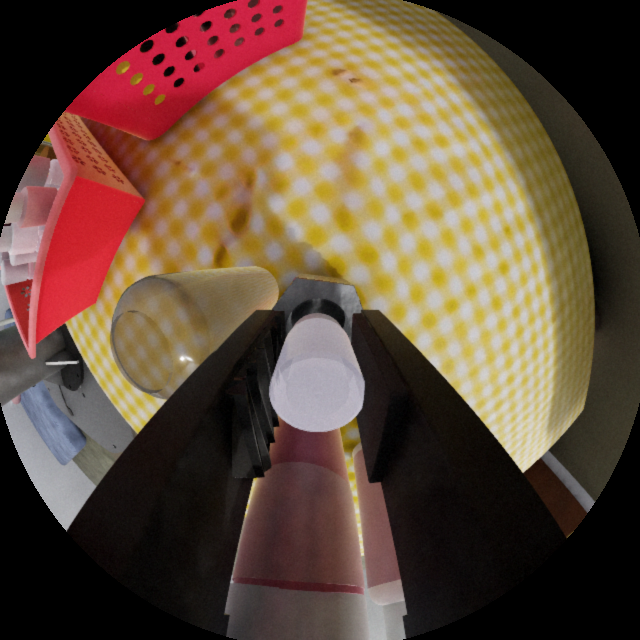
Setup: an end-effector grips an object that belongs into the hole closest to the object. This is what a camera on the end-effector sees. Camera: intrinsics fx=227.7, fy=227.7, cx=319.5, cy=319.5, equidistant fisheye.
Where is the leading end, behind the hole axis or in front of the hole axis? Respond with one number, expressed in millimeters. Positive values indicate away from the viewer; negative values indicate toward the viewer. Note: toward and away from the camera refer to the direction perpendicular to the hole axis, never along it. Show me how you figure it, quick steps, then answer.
Leading end at (317, 339), hole at (318, 330)
Gap along the axis ≈ 3.0 mm
Pushed straight in, it lands at (317, 337)
Its miss has a component of 7.1 px away from the viewer
Scale that way ≈ 2.18 px/mm
Offset = 7.1 / 2.18 = 3.3 mm
Answer: 3.3
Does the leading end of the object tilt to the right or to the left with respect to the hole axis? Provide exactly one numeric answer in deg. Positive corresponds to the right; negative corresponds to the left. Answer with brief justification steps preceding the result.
Leading end at (317, 339)
30 mm back along its center line: (317, 371)
If it were straight, that would be at (316, 372)
The difference has a component of 0.5 px to the right
At about 3.3 px/mm, that's 0.5 / 3.3 = 0.2 mm
Its rear end leans asin(0.2 / 30) = 0° that way
Answer: 0
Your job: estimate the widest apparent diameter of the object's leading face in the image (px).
54
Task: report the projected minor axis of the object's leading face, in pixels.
51
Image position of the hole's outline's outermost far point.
(317, 359)
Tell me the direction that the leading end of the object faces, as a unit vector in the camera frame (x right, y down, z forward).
[-0.01, -0.24, 0.97]
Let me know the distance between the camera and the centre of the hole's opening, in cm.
9.9 cm
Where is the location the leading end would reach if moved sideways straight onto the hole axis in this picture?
(318, 332)
